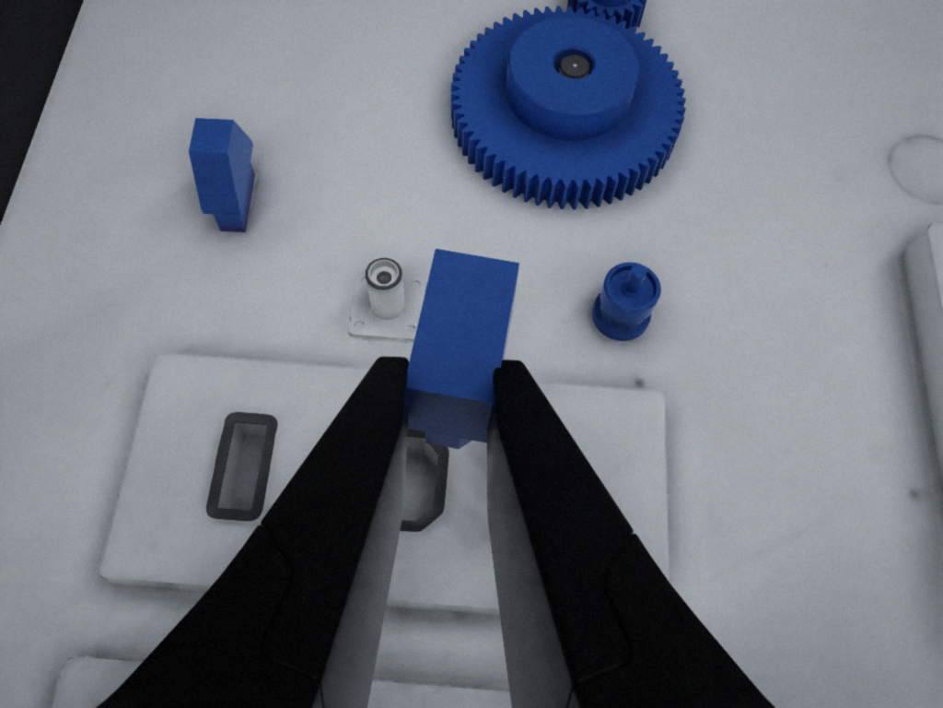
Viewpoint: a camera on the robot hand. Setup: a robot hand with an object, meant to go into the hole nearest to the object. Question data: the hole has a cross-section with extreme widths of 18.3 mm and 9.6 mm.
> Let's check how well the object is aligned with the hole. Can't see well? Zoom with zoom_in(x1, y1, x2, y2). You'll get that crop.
zoom_in(260, 250, 630, 620)
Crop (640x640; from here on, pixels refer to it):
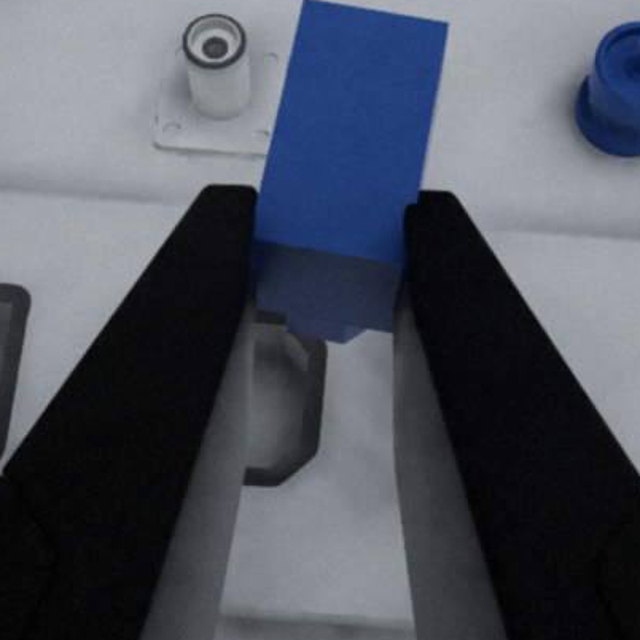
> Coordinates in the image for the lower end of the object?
x=348, y=252
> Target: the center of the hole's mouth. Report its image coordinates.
x=265, y=393
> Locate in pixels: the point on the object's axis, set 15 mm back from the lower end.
x=350, y=189
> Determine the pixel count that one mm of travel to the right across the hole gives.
8.1
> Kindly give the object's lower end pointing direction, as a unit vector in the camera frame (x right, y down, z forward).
[-0.03, 0.40, 0.92]
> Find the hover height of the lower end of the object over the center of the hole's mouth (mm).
46.9
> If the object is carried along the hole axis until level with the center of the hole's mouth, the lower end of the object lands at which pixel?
x=342, y=393
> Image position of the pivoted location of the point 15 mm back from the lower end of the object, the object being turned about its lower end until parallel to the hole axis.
x=350, y=186
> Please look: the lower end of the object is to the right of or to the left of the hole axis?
Right
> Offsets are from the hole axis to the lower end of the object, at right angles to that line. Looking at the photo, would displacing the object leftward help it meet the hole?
Yes
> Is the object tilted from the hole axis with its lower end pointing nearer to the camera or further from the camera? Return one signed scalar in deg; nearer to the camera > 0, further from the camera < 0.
-1
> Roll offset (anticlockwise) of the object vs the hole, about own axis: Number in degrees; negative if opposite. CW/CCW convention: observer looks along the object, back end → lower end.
-8
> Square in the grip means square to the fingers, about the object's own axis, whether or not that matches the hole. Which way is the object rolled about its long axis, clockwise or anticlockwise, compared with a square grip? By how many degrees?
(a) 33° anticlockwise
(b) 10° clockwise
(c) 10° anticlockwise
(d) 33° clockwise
b
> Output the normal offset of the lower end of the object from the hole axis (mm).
9.6
